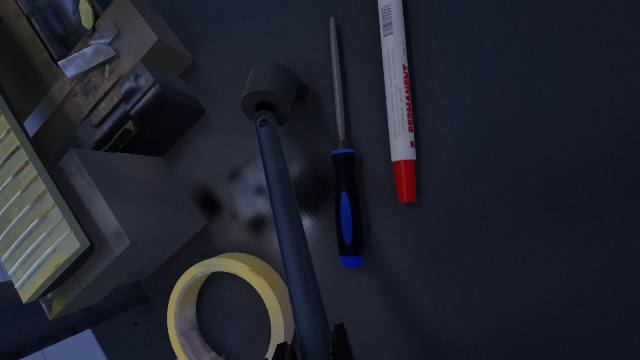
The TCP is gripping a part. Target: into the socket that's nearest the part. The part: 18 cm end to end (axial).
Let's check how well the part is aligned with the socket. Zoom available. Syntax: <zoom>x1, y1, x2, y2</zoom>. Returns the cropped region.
<zoom>200, 90, 300, 190</zoom>
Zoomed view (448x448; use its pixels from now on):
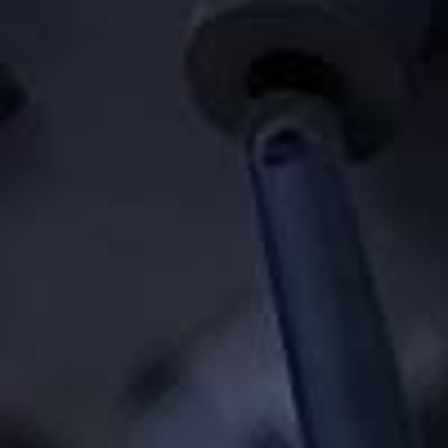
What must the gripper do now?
Swing the part's rear end 18° left and 9° farther from the camera, pivoting on its leading end. Shift the part 1.0 mm closer to the camera. Then push it straight in.
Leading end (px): [286, 127]
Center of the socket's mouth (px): [297, 89]
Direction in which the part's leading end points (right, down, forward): [-0.25, -0.77, 0.59]
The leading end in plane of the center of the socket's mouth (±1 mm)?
No
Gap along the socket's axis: 6.9 mm
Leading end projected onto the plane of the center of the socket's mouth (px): [295, 93]
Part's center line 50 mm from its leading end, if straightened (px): [214, 408]
